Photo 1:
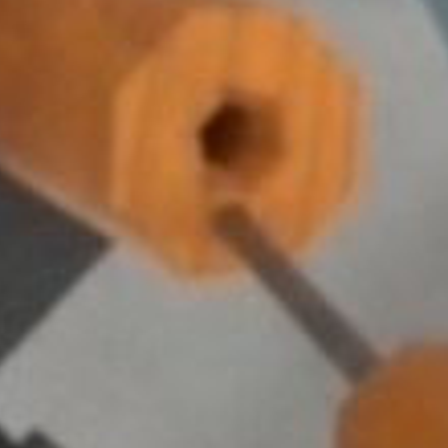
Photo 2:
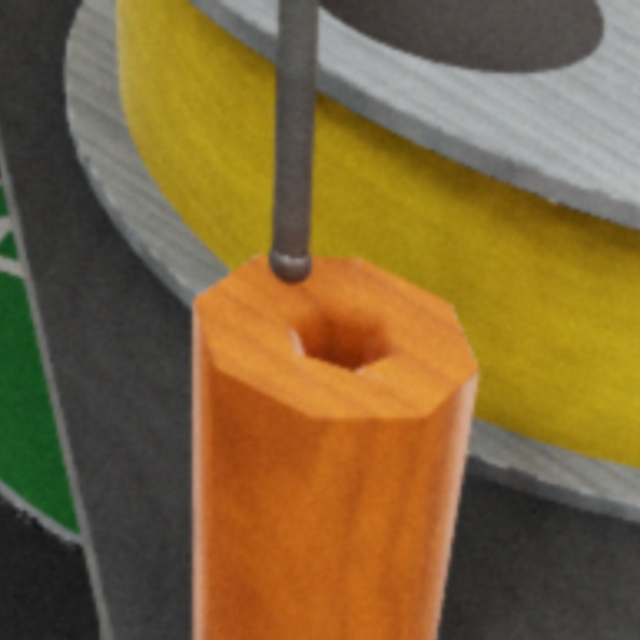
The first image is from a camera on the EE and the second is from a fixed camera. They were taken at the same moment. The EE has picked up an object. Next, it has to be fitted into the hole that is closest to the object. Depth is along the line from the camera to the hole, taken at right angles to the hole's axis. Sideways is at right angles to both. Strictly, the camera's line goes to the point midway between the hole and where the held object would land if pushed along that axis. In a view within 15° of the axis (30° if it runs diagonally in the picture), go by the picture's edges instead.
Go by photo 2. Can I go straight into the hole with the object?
No. Tilt the object's rear end 8° to the near side, pivoting on its leading end. Move the object 4.2 mm right and 4.1 mm to the near side. Then slide it straight in.
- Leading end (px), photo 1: [226, 216]
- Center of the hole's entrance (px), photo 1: [239, 142]
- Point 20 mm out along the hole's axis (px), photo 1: [343, 192]
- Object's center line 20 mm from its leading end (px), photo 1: [300, 298]
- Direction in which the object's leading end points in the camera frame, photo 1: [-0.30, -0.13, 0.95]
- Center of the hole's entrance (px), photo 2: [339, 332]
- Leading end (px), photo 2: [290, 282]
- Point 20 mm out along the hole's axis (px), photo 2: [357, 96]
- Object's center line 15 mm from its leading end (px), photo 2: [295, 93]
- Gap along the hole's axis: 1.2 mm
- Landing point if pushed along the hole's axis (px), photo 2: [289, 295]
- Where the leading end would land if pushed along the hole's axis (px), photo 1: [220, 213]
